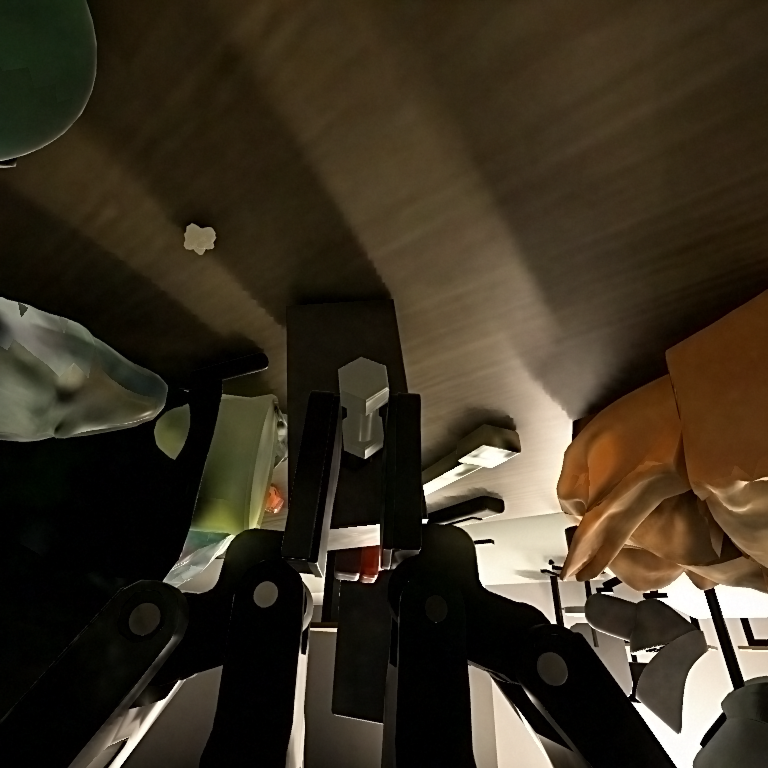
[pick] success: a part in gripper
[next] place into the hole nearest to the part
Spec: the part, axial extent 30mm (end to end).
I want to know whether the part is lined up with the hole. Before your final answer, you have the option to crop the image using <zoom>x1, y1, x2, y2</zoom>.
<zoom>250, 300, 460, 510</zoom>
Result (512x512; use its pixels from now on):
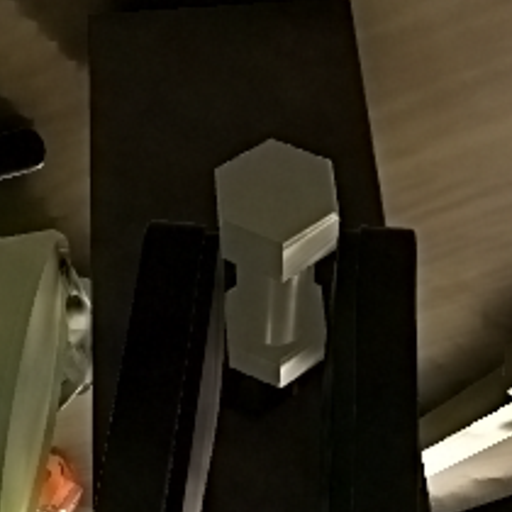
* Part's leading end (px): (274, 339)
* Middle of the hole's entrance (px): (251, 371)
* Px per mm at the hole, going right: 8.1
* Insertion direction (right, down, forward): [-0.04, 0.50, 0.87]
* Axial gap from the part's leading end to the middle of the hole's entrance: 17.5 mm
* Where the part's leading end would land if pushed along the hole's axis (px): (275, 396)
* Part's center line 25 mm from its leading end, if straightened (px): (273, 229)
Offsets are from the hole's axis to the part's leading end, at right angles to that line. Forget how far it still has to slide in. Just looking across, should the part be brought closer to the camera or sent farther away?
farther away
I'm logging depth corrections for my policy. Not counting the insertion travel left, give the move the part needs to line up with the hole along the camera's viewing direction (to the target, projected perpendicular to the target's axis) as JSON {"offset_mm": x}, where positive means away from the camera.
{"offset_mm": 3.4}
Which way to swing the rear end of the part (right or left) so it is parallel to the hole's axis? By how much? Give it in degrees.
Left, 1°
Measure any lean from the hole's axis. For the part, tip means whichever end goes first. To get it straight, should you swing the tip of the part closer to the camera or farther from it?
farther
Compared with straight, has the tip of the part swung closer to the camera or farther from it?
closer
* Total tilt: 3°
